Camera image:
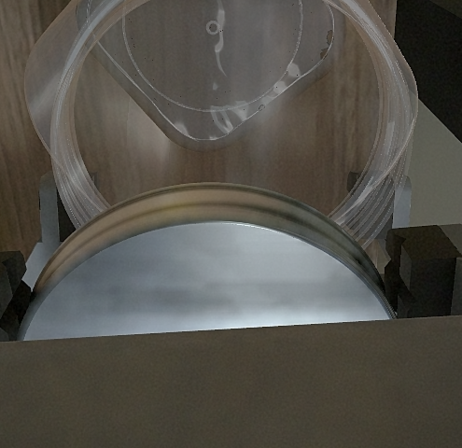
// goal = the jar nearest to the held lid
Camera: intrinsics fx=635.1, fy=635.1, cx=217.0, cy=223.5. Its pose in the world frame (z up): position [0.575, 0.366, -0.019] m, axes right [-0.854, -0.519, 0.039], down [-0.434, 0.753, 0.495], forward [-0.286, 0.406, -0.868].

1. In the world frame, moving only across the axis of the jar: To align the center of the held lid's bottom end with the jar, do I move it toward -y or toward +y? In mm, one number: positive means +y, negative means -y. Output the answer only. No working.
-39
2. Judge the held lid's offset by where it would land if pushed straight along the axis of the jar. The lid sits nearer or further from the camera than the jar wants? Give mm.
Further, 42 mm.
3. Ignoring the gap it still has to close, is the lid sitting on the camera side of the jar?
No
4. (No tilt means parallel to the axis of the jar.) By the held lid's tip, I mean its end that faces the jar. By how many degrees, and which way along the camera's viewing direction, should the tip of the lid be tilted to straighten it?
4° toward the camera
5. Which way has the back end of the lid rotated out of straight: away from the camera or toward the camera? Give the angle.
Toward the camera, 4°
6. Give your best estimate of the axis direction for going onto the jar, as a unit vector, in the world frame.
[0.00, 0.00, -1.00]
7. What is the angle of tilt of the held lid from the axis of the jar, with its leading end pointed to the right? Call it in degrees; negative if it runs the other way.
1
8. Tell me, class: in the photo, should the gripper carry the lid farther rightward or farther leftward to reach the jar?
It should carry it farther rightward.
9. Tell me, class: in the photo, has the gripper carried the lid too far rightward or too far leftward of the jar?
It has carried it too far leftward.
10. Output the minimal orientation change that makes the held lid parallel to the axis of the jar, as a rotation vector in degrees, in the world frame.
[-3, -3, 0]
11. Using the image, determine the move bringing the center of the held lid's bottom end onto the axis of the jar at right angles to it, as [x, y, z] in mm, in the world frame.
[17.4, -39.0, 0.0]
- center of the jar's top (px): (233,162)
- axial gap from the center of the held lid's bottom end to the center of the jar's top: 11 mm
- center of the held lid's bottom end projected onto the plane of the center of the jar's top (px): (208,322)
